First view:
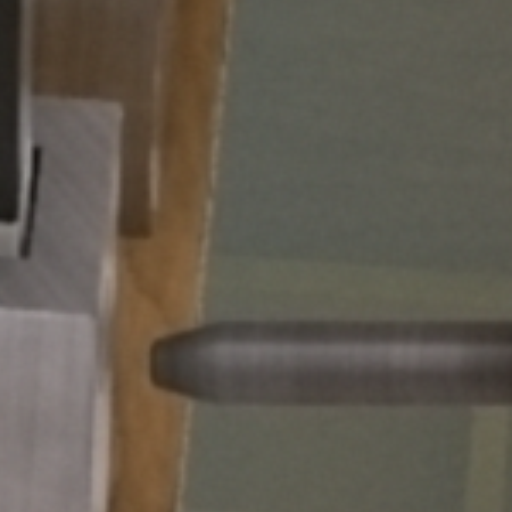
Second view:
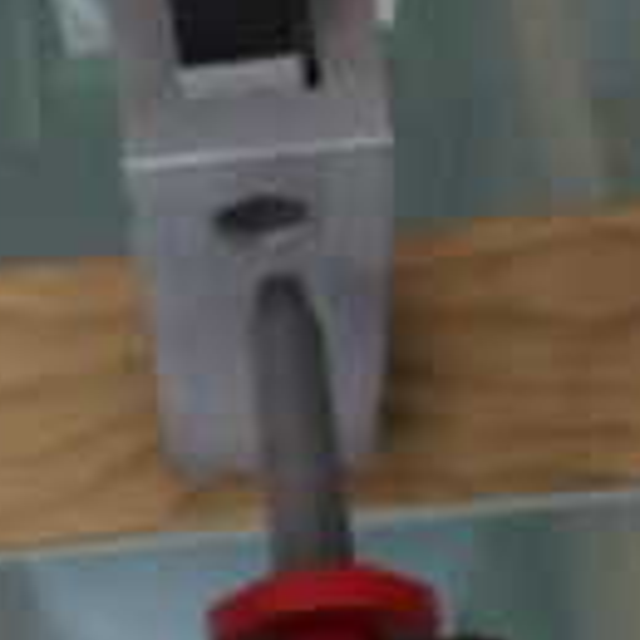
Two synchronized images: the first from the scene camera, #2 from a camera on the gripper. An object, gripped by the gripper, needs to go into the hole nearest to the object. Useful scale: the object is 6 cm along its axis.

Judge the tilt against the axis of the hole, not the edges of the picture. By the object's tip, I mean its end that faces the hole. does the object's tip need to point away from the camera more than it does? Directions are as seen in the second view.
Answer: no

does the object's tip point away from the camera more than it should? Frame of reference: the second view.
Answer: yes

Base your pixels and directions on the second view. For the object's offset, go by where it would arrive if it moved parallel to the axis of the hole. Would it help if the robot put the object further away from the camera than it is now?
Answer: No

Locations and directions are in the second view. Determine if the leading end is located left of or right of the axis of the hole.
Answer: Right
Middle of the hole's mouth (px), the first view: (104, 328)
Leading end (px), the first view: (151, 363)
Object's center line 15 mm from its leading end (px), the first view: (371, 363)
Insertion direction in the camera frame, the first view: [-0.99, -0.08, 0.08]
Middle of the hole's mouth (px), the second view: (262, 222)
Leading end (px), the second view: (278, 281)
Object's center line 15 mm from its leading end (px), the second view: (300, 459)
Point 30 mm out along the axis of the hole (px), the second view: (307, 610)
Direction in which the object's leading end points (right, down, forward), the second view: [-0.08, -0.77, 0.63]
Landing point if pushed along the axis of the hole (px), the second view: (273, 243)
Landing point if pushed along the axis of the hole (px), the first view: (103, 359)
